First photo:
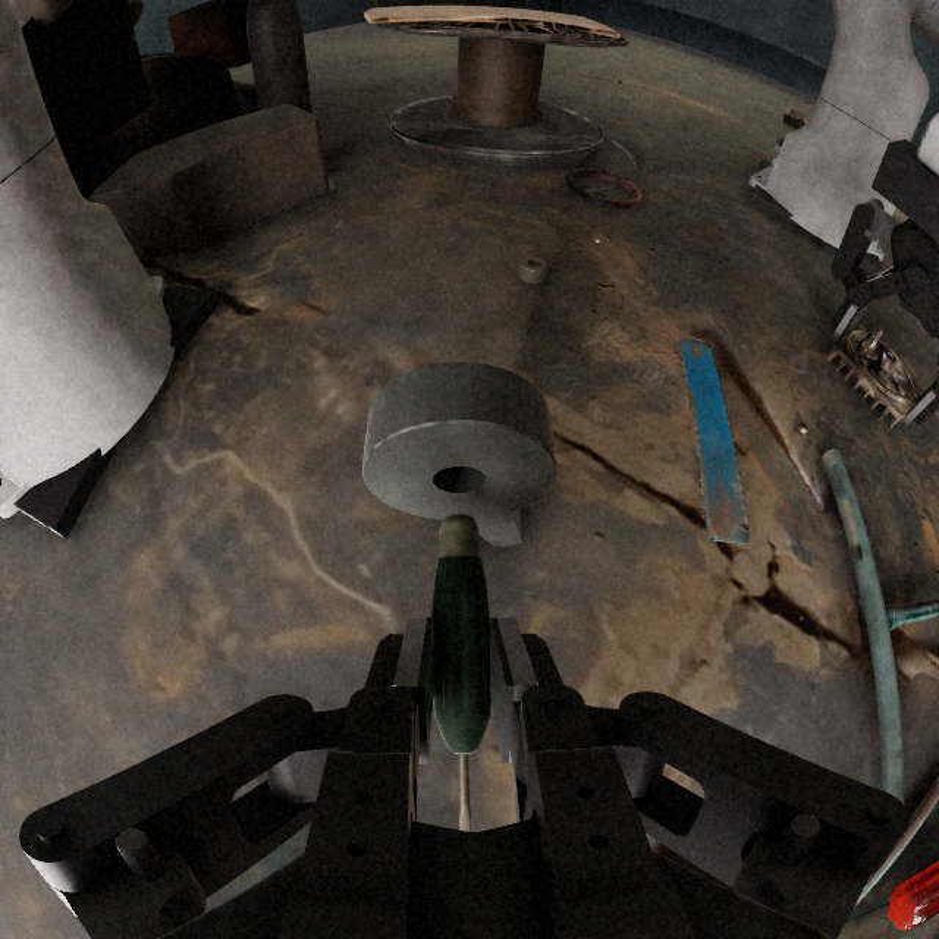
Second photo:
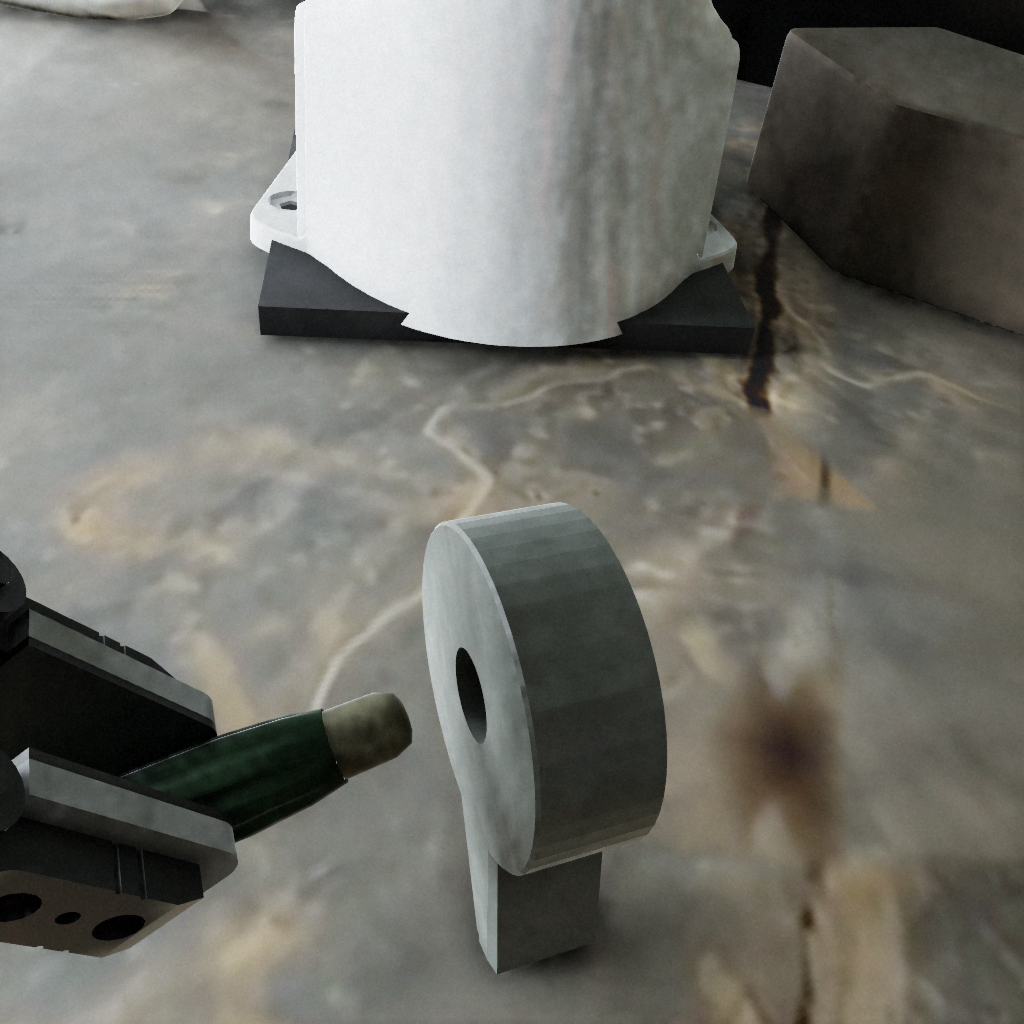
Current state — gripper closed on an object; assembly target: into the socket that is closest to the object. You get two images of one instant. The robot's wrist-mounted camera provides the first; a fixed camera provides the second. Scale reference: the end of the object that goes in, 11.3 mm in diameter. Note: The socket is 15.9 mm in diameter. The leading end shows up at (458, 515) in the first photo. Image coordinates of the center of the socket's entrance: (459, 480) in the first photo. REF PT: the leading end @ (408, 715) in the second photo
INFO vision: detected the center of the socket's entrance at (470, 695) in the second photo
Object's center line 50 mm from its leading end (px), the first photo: (462, 689)
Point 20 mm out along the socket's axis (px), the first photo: (460, 543)
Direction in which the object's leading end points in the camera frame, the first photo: [-0.02, -0.96, 0.28]
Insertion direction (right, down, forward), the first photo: [-0.02, -0.86, 0.51]
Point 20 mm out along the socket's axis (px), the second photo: (349, 723)
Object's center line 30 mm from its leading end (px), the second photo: (228, 788)
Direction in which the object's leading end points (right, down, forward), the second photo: [0.93, -0.35, 0.14]
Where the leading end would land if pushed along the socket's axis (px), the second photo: (469, 701)
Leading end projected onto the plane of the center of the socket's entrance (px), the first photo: (458, 483)

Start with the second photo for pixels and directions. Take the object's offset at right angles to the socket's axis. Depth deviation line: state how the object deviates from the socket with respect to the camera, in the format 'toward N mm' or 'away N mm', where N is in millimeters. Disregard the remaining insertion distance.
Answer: away 1.7 mm

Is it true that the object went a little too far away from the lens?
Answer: Yes

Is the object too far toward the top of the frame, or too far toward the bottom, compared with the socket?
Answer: Too far toward the bottom

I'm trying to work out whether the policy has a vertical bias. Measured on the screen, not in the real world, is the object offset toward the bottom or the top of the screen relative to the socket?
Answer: Bottom

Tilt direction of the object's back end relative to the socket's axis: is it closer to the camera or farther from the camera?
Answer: Farther

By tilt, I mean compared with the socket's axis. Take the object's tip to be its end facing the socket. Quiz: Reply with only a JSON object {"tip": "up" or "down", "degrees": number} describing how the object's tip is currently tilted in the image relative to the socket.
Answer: {"tip": "up", "degrees": 8.8}

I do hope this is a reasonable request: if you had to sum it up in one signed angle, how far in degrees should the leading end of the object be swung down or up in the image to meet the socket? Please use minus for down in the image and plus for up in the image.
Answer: -8.8°

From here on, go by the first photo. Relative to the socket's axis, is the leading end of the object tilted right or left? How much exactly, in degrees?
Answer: Left, 0.3°

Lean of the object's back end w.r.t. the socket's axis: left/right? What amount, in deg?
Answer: Right, 0.3°
